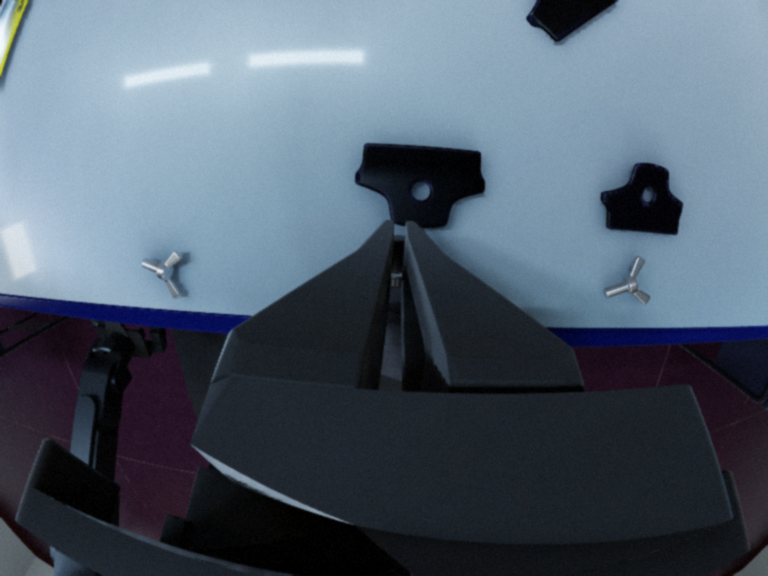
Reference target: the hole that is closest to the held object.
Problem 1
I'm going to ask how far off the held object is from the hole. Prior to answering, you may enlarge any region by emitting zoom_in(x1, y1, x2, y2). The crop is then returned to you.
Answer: zoom_in(270, 190, 480, 400)
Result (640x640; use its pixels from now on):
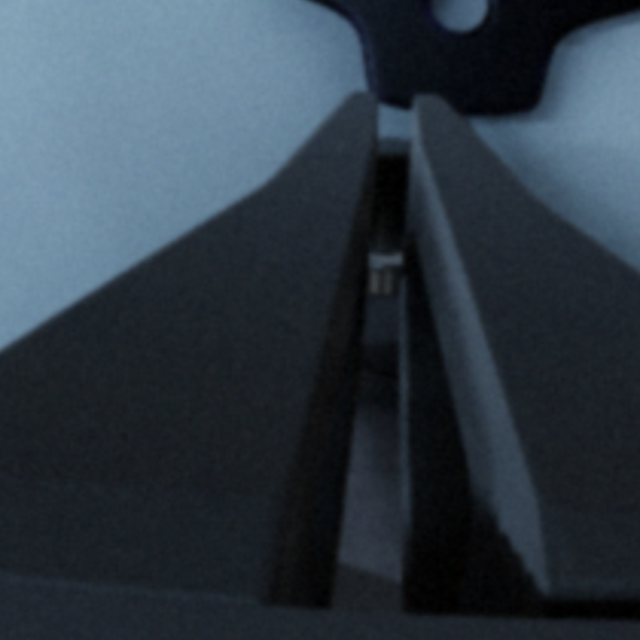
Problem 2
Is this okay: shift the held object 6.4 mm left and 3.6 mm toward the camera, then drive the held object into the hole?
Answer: Not yet. That move goes the wrong way. Tilt the held object's rear end 3 degrees toward the camera, pivoting on its leading end. Shift the held object 6.4 mm right and 3.6 mm toward the camera. Then guide it straight in.
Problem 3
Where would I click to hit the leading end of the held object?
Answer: [378, 333]
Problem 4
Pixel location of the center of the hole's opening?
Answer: [433, 363]
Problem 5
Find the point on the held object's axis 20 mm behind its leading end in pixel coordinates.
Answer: [389, 179]
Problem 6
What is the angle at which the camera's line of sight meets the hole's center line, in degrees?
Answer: 50 degrees
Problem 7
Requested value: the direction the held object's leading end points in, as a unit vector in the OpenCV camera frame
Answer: [-0.04, 0.82, 0.57]
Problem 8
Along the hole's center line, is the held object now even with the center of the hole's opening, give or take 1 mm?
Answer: yes
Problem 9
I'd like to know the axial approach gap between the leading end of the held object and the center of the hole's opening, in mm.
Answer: 0.7 mm
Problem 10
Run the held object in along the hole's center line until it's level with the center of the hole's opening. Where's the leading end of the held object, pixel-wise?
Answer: [378, 338]
